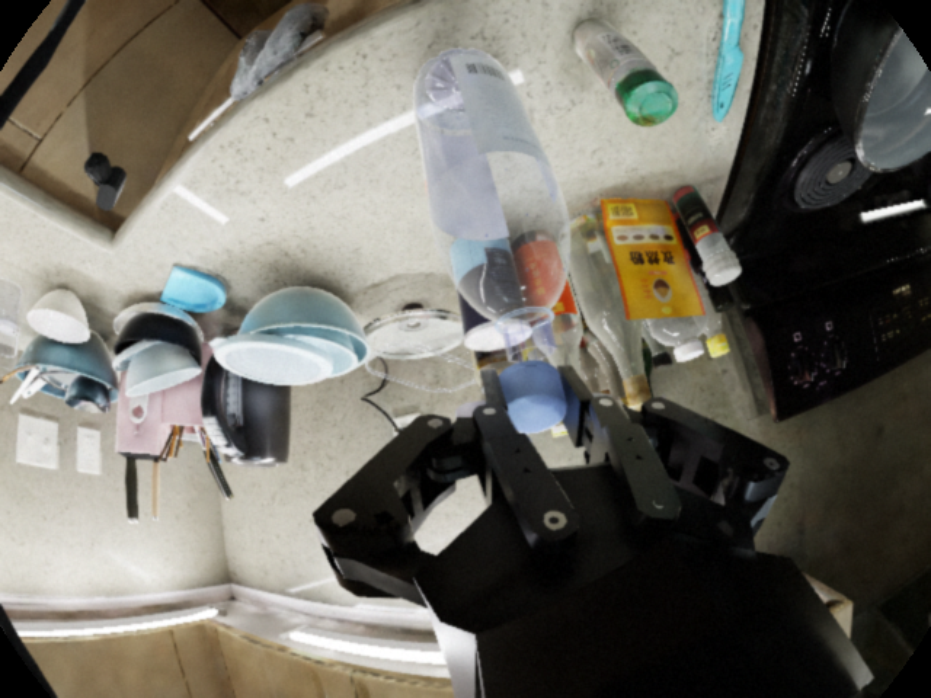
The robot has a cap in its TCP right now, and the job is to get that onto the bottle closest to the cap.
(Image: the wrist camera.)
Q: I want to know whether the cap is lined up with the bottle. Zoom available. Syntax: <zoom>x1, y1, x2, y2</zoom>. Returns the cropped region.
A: <zoom>440, 310, 590, 460</zoom>
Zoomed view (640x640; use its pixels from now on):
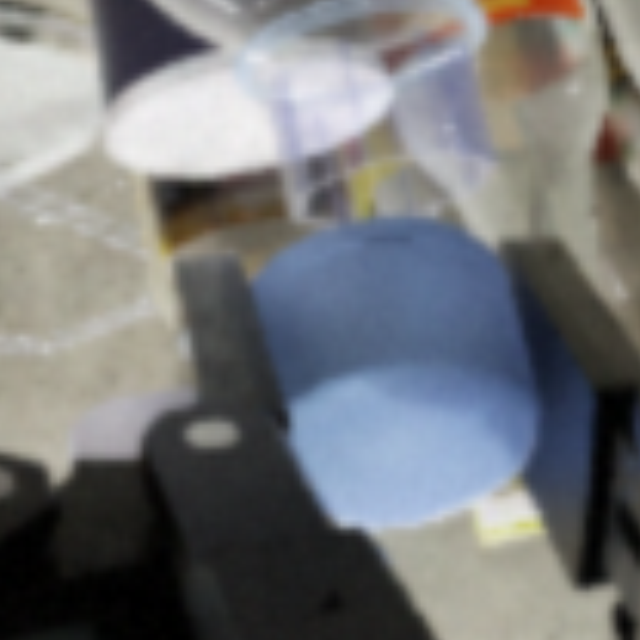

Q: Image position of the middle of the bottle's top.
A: (392, 191)

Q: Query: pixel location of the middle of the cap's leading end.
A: (373, 313)

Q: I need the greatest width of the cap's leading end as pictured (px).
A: 277

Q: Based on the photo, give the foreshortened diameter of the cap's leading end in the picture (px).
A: 179

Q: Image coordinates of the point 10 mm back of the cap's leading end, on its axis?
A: (388, 386)

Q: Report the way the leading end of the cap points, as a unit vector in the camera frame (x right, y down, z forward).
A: [-0.04, -0.69, 0.72]

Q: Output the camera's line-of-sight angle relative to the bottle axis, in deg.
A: 73

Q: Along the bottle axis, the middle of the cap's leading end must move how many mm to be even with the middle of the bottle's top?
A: 14.9 mm

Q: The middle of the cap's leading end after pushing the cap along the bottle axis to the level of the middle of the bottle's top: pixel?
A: (346, 182)

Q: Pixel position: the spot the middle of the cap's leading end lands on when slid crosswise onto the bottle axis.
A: (419, 317)

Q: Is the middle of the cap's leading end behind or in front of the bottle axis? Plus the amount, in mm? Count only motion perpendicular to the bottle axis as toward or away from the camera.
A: Hard to tell from this view: somewhere between 12.0 mm in front and 2.0 mm in front. A closer look or another angle would help.

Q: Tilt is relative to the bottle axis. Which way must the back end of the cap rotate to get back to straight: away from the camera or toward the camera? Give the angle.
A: Away from the camera, 26°

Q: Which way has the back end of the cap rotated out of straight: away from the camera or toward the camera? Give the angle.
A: Toward the camera, 26°
